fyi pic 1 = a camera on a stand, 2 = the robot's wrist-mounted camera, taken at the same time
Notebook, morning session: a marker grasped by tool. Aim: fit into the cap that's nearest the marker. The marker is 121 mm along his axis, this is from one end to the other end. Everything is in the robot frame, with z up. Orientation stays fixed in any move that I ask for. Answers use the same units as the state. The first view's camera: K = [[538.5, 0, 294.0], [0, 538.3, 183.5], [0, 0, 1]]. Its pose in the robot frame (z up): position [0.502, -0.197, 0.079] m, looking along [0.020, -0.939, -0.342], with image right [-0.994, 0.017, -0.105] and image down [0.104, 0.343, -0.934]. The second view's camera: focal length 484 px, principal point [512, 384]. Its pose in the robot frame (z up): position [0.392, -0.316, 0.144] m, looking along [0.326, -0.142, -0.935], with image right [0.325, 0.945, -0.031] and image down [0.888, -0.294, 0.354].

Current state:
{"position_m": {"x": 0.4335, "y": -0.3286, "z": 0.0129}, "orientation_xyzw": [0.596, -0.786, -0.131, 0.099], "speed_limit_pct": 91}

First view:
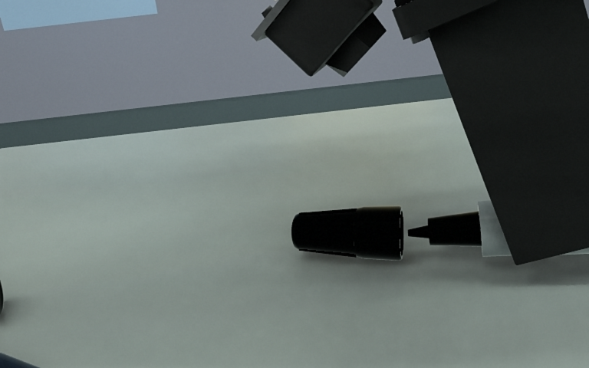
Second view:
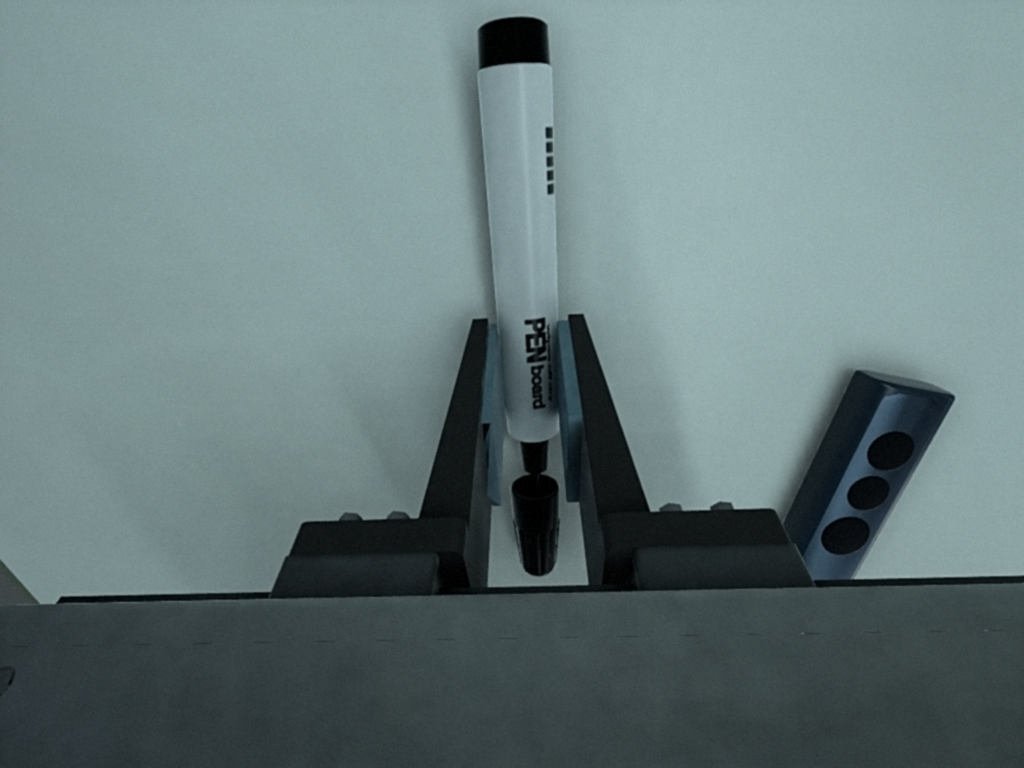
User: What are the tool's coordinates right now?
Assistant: {"x": 0.4335, "y": -0.3286, "z": 0.0129}
